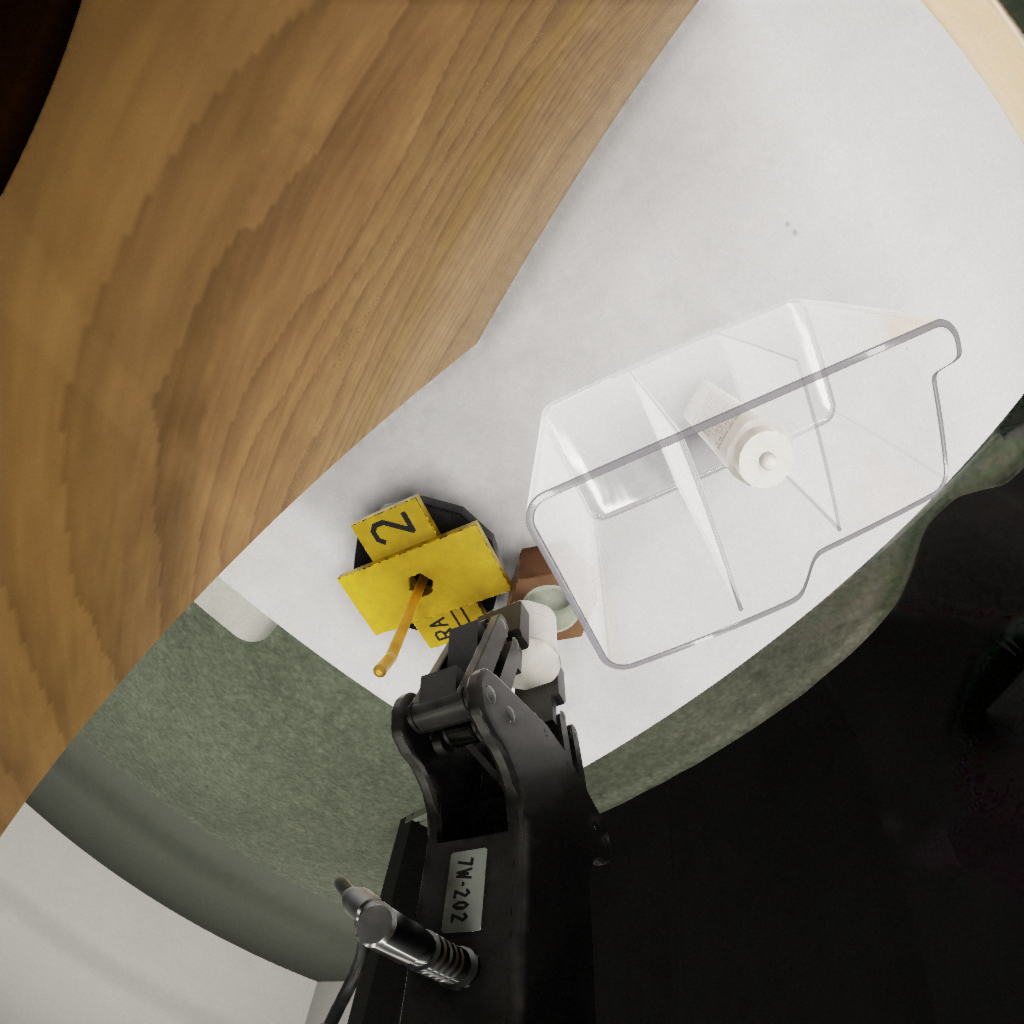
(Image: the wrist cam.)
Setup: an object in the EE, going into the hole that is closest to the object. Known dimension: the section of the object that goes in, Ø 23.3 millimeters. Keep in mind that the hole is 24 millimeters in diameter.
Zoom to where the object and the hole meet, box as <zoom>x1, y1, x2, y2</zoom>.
<zoom>460, 530, 620, 690</zoom>
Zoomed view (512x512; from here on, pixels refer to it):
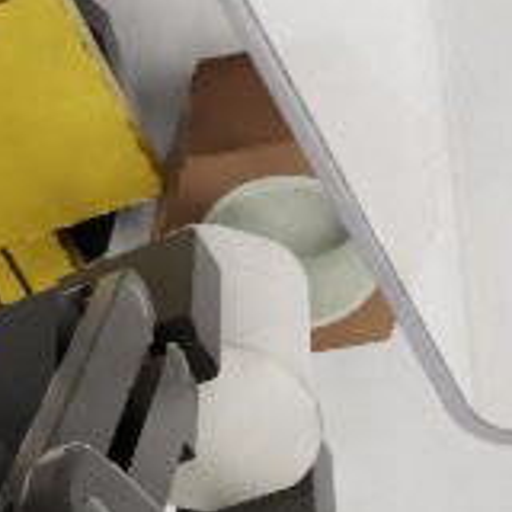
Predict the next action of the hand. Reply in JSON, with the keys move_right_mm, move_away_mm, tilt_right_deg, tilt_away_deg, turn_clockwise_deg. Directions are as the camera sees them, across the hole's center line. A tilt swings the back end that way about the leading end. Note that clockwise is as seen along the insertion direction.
{"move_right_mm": 9.2, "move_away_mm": 4.5, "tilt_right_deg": -1, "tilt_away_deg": 0, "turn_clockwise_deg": 0}
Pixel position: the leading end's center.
[217, 297]
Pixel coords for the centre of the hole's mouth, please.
[289, 255]
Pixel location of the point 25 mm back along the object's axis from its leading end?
[210, 427]
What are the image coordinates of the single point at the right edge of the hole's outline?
[377, 259]
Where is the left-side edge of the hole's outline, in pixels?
[202, 250]
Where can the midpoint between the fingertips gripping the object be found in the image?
[199, 373]
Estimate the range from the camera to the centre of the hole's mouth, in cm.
23.0 cm
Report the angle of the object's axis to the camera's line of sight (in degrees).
37 degrees
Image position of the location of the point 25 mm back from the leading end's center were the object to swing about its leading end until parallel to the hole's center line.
[205, 427]
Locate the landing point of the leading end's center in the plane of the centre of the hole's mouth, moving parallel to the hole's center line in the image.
[223, 224]
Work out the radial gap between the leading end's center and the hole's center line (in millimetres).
10.3 mm
